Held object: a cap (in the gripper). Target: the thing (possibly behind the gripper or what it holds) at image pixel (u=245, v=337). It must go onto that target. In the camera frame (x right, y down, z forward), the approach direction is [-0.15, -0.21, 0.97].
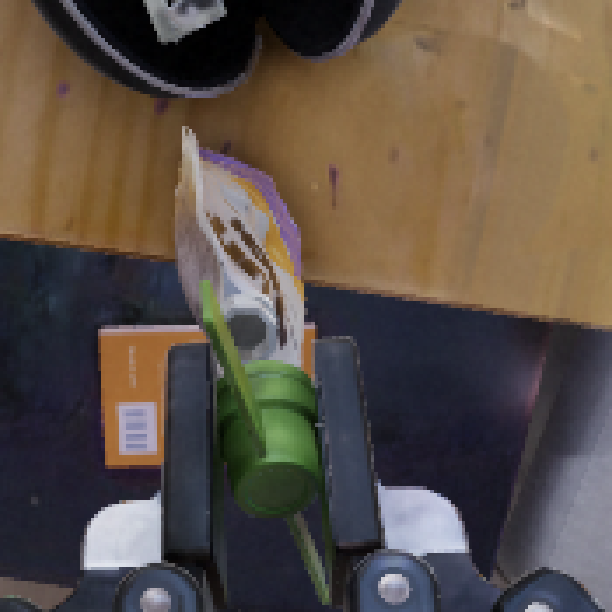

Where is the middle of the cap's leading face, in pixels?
(262, 401)

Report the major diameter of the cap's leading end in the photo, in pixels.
112

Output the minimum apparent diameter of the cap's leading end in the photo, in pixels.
82

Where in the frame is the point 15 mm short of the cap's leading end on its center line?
(274, 468)

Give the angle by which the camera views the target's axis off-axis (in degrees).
13

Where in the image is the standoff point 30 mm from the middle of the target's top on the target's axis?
(255, 380)

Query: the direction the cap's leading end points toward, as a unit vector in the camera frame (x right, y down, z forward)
[-0.18, -0.61, 0.77]

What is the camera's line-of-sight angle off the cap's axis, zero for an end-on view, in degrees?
43

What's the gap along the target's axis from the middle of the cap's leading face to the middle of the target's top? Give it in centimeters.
Can't tell exactly when looking along the axis: about 2.00 to 3.90 cm. A side view would help.

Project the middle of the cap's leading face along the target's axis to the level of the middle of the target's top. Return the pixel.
(252, 360)

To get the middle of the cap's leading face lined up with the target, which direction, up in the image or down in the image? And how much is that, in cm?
0.46 cm up

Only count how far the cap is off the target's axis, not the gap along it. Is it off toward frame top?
No

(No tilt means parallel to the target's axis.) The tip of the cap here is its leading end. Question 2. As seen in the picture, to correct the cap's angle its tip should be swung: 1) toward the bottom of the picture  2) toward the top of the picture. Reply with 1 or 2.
1
